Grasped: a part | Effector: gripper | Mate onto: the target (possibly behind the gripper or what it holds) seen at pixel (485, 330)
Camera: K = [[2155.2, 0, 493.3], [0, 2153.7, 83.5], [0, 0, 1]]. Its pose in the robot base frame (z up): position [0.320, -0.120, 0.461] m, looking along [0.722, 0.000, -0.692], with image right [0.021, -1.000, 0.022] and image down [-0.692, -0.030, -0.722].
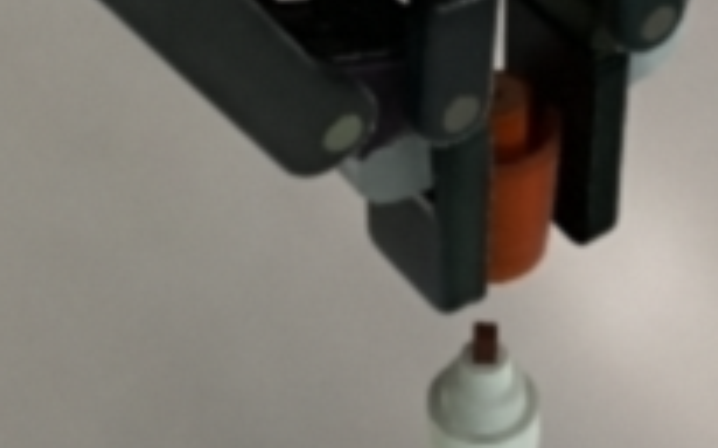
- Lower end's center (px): (486, 239)
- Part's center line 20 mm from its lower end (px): (490, 145)
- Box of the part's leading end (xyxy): [425, 194, 548, 285]
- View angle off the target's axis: 40°
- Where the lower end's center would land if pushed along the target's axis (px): (484, 306)
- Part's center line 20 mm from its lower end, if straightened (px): (489, 144)

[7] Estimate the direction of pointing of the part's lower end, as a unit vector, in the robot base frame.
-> [0.00, 0.01, -1.00]

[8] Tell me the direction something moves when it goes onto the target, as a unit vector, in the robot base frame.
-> [0.00, 0.00, -1.00]

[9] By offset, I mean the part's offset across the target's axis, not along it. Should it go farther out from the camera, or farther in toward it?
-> Farther in toward the camera, 4.7 mm.

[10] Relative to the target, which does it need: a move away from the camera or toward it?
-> toward

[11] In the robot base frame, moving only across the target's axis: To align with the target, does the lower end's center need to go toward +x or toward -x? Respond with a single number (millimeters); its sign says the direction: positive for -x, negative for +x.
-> +4.7
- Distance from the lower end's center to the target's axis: 4.7 mm
